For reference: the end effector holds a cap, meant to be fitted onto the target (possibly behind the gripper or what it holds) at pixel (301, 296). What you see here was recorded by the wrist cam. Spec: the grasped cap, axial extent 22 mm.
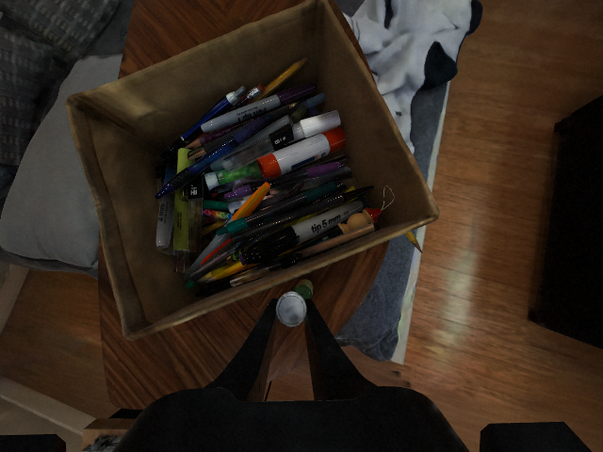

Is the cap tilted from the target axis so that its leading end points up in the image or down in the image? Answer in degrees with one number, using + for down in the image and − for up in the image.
+7

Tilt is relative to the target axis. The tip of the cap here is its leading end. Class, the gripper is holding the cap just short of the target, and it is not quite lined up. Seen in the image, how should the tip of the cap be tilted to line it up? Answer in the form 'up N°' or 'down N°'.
up 7°

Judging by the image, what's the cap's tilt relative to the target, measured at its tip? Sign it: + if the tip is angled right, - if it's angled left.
-7°

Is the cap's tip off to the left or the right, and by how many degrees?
The left, 7°

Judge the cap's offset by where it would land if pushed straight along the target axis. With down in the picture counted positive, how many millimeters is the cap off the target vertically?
-2.5 mm
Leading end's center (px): [291, 305]
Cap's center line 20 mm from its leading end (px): [291, 310]
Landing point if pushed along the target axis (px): [296, 293]
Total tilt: 10°
